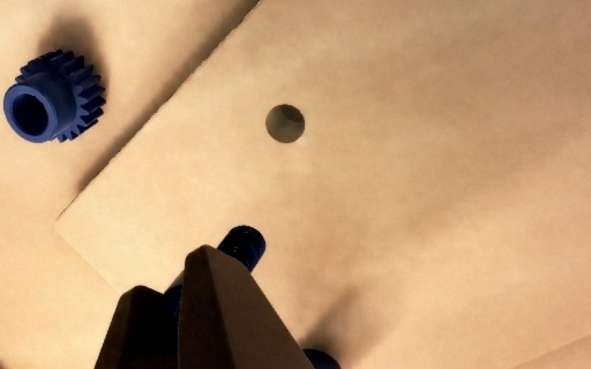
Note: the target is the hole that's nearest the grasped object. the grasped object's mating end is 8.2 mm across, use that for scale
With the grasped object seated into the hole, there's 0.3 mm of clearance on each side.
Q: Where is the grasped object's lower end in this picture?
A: x=246, y=242
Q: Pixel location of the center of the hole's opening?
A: x=285, y=123
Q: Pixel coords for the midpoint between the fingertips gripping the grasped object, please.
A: x=181, y=280
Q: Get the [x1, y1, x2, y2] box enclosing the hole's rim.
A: [265, 104, 304, 142]
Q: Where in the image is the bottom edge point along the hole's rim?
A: x=283, y=142
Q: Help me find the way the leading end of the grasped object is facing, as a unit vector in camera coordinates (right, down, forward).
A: [0.38, -0.48, 0.79]
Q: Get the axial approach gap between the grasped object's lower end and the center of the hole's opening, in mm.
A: 31 mm
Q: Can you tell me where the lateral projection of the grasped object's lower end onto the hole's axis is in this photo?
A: x=245, y=179
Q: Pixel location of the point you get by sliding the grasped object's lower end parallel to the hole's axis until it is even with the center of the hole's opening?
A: x=283, y=179
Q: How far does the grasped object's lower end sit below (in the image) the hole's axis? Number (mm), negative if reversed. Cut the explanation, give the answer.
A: 14
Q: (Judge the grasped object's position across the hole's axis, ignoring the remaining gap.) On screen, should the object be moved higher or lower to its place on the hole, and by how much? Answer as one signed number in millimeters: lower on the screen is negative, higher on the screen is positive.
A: +14 mm
